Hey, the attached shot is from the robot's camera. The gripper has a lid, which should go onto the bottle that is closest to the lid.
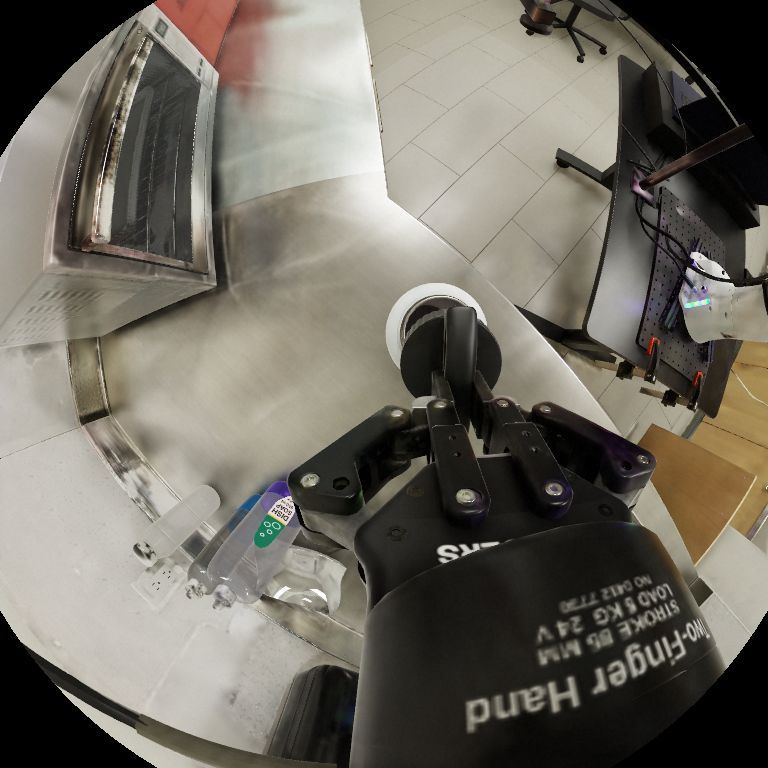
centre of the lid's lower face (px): (449, 355)
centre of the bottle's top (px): (441, 334)
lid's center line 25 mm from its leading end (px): (452, 369)
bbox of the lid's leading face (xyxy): [401, 308, 495, 397]
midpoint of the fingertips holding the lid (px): (454, 385)
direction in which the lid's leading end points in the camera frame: [0.11, -0.43, 0.90]
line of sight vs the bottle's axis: 6°

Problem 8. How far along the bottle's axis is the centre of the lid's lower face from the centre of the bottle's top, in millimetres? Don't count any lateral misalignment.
Unclear when looking along the axis: probably 0 to 21 mm. A side view would settle it.
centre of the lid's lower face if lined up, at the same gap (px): (443, 335)

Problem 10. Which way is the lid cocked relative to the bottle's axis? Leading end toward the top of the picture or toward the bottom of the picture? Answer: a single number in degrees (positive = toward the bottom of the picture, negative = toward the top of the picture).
-15

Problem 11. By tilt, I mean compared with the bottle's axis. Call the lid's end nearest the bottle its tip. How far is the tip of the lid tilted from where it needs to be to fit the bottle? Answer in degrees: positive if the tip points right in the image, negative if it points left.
+2°

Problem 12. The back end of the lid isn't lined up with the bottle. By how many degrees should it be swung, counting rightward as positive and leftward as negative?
+2°

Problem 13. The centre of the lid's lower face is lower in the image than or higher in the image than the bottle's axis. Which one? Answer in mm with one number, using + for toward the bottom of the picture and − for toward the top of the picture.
14.5
